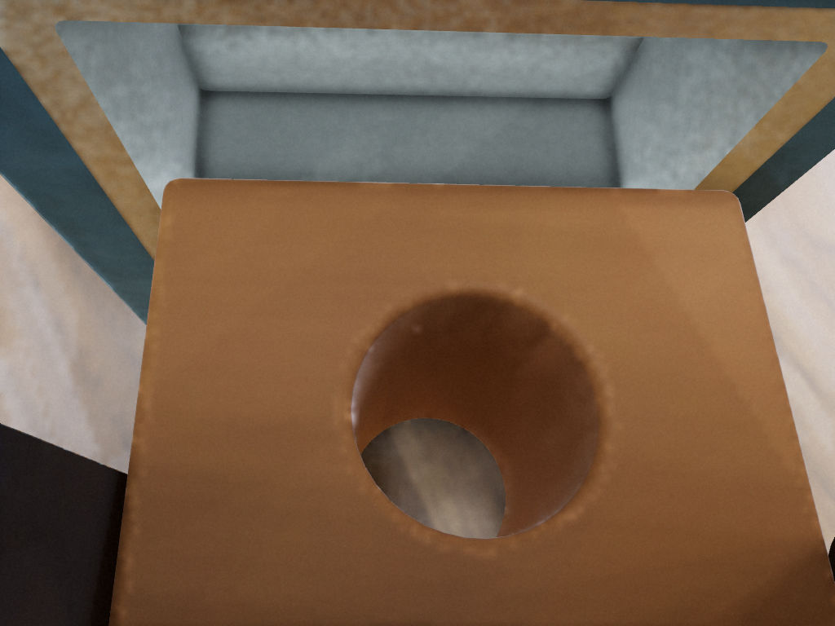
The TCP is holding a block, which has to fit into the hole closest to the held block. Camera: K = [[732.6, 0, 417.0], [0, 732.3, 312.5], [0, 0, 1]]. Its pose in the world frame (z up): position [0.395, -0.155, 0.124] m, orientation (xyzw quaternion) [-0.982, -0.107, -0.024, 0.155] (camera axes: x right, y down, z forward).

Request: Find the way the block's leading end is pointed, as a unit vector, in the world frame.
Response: [-0.23, 0.97, -0.12]
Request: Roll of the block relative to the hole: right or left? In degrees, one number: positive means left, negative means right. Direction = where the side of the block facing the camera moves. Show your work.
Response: Across its leading end, its midline runs from (202, 275) to (658, 280)
Matched to the hole, that would run from (203, 277) to (660, 278)
So it's rolled about 1° right
Answer: -1
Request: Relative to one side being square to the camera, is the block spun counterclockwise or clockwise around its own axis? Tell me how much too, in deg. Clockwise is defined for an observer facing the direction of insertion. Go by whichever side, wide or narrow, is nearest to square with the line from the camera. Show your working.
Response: Across its leading end, its midline runs from (202, 275) to (658, 280)
Square to the camera, that would run from (210, 289) to (669, 266)
So it's rolled about 8° clockwise
Answer: clockwise, 8°
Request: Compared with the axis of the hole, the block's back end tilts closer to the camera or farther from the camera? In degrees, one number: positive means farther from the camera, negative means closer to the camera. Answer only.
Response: -7
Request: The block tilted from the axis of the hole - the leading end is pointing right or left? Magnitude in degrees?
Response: left, 1°
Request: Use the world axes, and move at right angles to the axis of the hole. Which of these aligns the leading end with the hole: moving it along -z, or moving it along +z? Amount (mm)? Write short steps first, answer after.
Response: Move right ≈ -0.3 mm, along [0.97, 0.23, 0.12]
Move farther from the camera ≈ -11.9 mm, along [0.11, 0.03, -0.99]
z: -0.3 × 0.12 + -11.9 × -0.99 = 11.7 mm
Answer: +z, 11.7 mm
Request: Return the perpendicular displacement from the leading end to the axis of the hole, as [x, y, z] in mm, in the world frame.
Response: [-1.7, -0.4, 11.8]
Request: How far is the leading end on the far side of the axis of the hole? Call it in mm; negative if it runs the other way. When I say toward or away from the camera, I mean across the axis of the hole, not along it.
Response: 11.9
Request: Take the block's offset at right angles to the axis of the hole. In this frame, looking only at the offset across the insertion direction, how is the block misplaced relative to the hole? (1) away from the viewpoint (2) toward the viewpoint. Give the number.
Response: 1
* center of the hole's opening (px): (430, 176)
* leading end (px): (437, 278)
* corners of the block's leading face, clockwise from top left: (162, 172), (740, 186), (604, 342), (228, 341)
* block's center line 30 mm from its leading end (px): (451, 549)
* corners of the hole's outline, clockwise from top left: (49, 19), (834, 42), (628, 257), (188, 256)
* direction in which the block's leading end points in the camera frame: [-0.03, -0.91, 0.41]
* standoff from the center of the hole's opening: 6.8 mm
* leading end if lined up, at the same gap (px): (432, 237)
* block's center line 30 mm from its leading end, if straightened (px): (448, 551)
